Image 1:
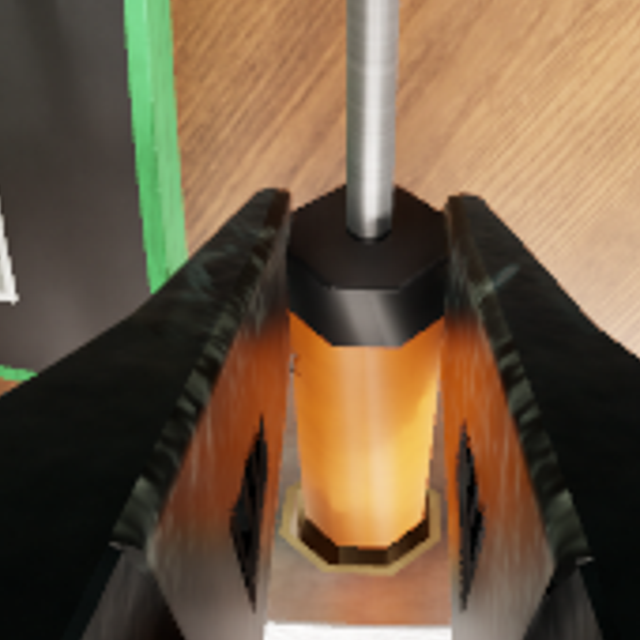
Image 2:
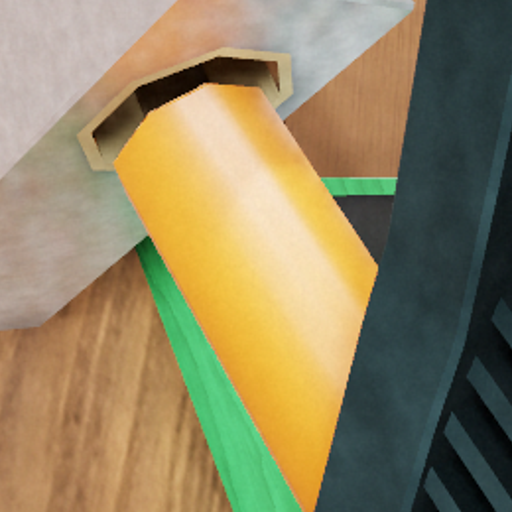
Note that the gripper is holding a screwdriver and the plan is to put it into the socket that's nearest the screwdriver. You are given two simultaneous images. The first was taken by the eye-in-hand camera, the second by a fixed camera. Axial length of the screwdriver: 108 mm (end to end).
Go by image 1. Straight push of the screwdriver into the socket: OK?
Not yet. Tilt the screwdriver's tail end 10.7 degrees to the far side, pivoting on its leading end. Then guide it straight in.
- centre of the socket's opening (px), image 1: (361,514)
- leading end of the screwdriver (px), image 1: (364,501)
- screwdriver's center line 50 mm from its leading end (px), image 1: (367,291)
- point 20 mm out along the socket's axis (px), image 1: (361,430)
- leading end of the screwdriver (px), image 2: (188,135)
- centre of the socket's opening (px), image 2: (189,113)
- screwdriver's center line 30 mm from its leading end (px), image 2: (322,356)
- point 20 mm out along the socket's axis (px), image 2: (254,272)
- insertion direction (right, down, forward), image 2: [-0.36, -0.85, 0.39]
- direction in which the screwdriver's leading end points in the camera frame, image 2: [-0.47, -0.73, 0.49]
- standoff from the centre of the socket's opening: 2.4 mm
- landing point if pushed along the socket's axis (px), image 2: (181,117)
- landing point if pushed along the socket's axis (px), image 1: (364,510)

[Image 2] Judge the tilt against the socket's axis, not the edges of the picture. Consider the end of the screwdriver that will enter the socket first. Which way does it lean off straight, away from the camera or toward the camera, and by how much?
Away from the camera, 7.5°

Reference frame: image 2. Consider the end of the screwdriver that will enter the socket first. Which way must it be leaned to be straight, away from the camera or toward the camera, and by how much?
Toward the camera, 7.5°
